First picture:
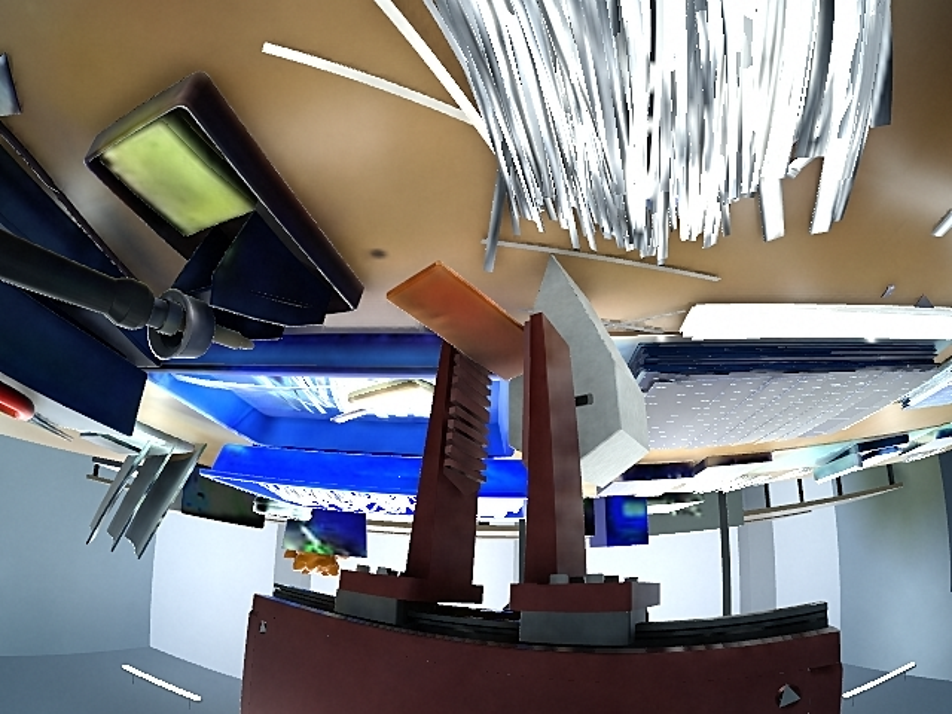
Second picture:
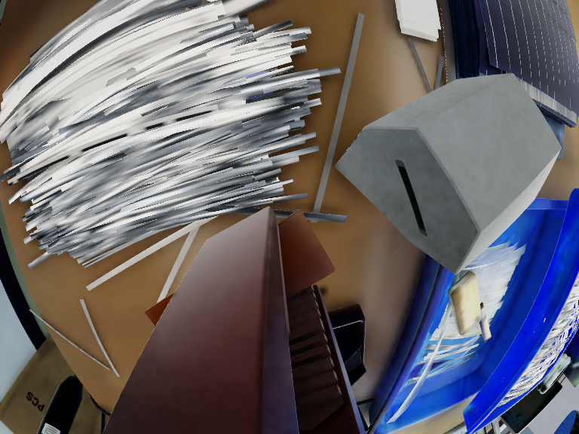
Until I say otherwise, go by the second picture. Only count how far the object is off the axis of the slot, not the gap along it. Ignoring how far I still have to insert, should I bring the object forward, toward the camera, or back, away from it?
I should bring it forward.
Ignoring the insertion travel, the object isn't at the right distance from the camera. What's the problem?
It's too far from the camera.
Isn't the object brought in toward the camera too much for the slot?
No
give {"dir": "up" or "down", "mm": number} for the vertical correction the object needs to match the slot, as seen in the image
{"dir": "down", "mm": 5.1}
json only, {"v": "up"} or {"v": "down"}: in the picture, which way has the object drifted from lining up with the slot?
{"v": "up"}
